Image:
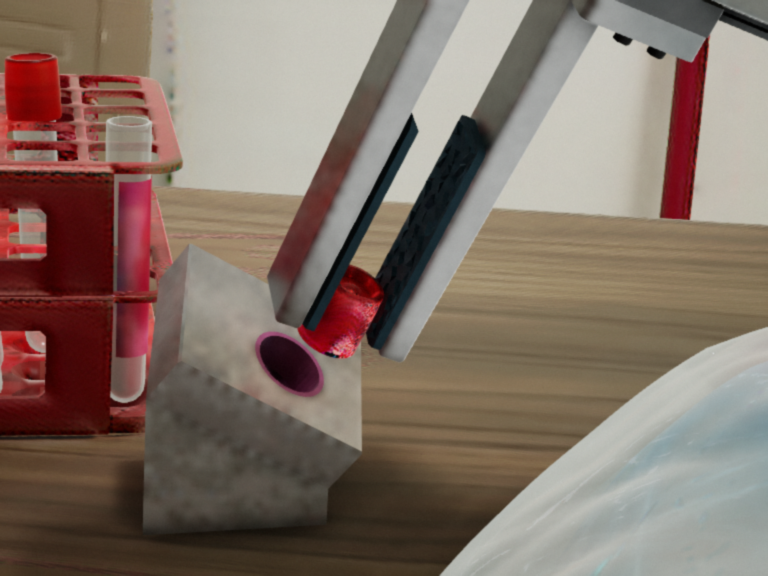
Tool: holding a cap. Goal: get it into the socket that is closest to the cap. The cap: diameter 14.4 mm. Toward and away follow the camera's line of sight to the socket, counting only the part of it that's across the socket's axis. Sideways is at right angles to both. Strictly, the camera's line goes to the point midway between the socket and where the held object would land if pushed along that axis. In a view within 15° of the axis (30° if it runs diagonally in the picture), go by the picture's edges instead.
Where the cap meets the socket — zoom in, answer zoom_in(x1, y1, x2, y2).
zoom_in(210, 240, 400, 430)
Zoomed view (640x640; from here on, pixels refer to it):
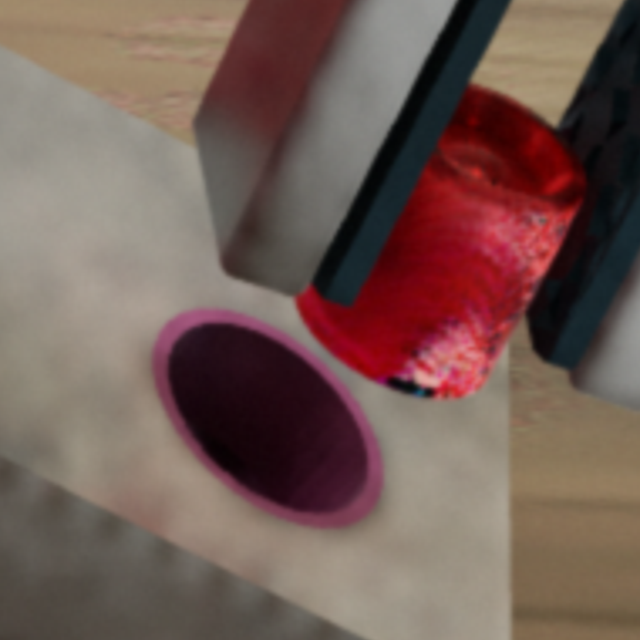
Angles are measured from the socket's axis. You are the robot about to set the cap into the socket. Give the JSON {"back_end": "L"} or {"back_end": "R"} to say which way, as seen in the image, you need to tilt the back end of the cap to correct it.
{"back_end": "R"}
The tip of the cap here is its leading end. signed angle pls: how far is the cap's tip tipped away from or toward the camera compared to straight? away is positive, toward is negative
-3.2°
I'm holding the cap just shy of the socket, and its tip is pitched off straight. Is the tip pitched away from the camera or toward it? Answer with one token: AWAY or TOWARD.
TOWARD
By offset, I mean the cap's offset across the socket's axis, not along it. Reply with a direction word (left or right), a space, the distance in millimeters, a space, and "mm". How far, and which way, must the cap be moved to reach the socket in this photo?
left 2.1 mm
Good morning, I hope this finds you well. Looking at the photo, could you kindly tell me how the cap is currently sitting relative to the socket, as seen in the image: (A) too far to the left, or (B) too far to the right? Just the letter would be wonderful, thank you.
B
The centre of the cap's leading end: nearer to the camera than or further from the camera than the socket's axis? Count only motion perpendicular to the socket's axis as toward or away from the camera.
nearer
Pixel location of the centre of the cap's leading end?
[389, 331]
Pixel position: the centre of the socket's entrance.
[268, 417]
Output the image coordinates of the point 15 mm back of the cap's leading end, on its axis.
[486, 156]
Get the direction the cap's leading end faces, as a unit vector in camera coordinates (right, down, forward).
[-0.44, 0.77, 0.46]
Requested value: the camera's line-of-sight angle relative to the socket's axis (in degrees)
55.6°
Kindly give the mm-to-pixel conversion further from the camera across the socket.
8.3
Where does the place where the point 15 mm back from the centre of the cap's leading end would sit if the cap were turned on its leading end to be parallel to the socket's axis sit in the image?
[519, 189]
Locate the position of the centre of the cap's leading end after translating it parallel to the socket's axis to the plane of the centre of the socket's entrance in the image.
[271, 459]
